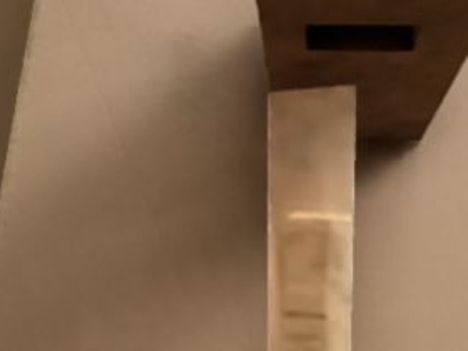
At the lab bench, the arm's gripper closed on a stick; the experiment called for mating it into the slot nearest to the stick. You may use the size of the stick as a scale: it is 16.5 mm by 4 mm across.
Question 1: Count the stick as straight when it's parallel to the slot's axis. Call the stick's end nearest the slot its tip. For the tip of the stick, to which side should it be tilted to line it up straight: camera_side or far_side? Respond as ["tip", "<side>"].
["tip", "far_side"]
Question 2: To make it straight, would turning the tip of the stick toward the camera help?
No
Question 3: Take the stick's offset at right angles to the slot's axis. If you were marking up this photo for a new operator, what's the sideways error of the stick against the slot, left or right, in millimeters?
Left, 9.1 mm
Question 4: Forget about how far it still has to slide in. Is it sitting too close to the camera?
No
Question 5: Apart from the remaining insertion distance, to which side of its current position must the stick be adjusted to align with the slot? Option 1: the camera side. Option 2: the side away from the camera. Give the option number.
1
